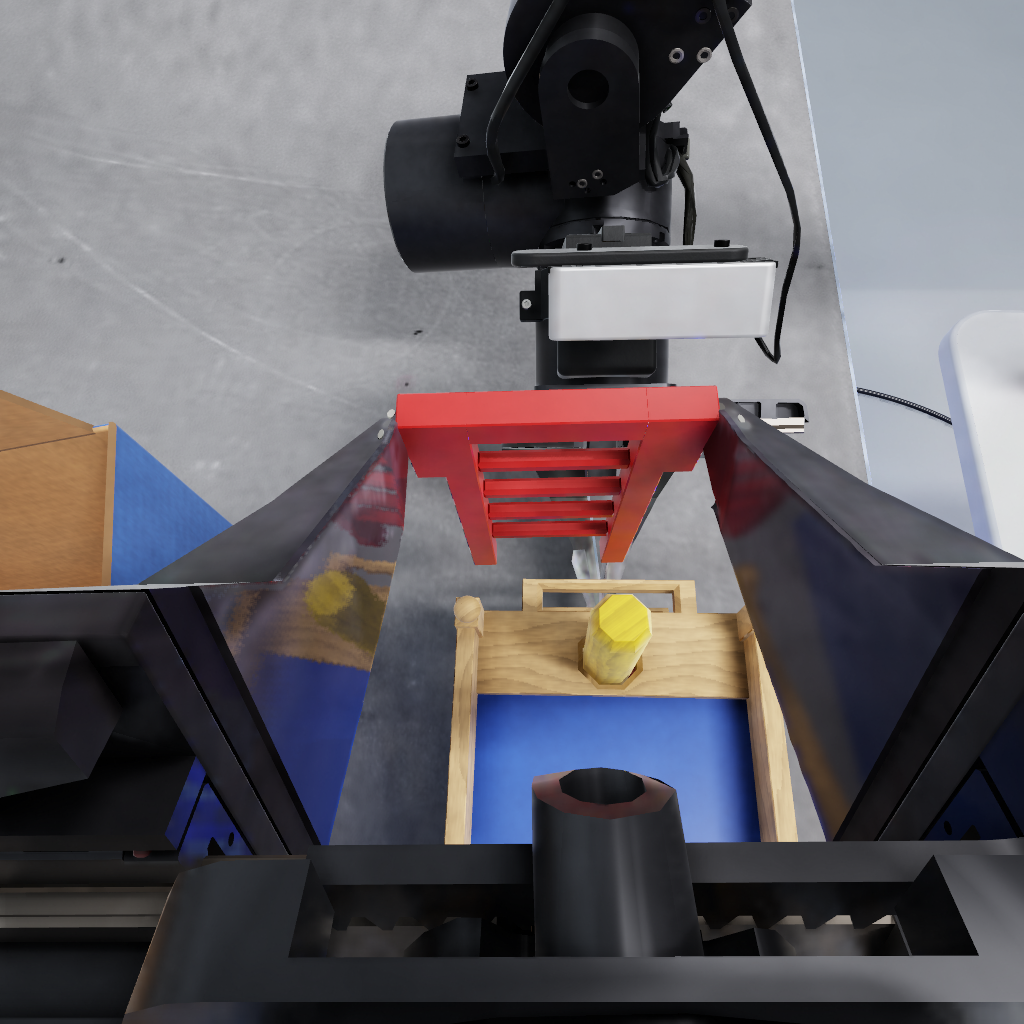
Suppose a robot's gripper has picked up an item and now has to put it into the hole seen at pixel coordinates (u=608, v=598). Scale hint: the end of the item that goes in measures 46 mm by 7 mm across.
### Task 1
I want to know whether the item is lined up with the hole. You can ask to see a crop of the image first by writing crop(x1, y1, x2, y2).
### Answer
crop(370, 250, 790, 670)
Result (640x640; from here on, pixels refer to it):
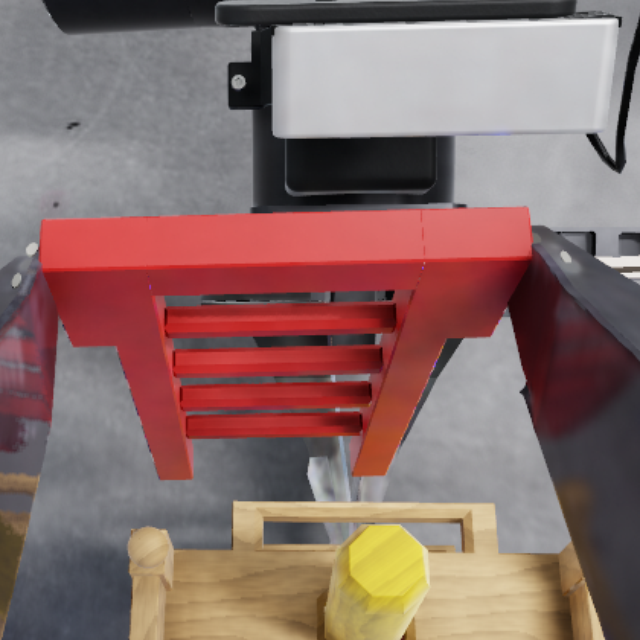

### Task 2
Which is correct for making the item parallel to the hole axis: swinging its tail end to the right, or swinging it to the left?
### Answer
Left

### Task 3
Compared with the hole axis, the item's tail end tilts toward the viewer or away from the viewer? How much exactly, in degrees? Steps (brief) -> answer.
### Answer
Leading end at (271, 468)
50 mm back along its center line: (275, 386)
If it were straight, that would be at (267, 367)
The difference has a component of 16.9 px toward the viewer
At about 5.57 px/mm, that's 16.9 / 5.57 = 3.0 mm
Its tail end leans asin(3.0 / 50) = 3° that way, so its leading end points away from the viewer
Final answer: 3° toward

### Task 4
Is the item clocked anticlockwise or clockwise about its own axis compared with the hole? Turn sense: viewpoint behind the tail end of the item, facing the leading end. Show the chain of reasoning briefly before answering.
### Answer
Across its leading end, its midline runs from (166, 470) to (376, 466)
Matched to the hole, that would run from (166, 466) to (376, 469)
So it's rolled about 2° anticlockwise
Final answer: Anticlockwise

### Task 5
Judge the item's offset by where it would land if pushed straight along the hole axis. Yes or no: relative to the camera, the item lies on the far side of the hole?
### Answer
Yes

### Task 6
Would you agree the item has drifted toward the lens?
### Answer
No

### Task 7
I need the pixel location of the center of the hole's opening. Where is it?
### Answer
(363, 530)

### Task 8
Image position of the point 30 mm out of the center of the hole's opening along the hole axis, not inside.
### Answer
(373, 491)

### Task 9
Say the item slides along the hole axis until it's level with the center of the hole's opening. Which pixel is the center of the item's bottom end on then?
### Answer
(272, 514)
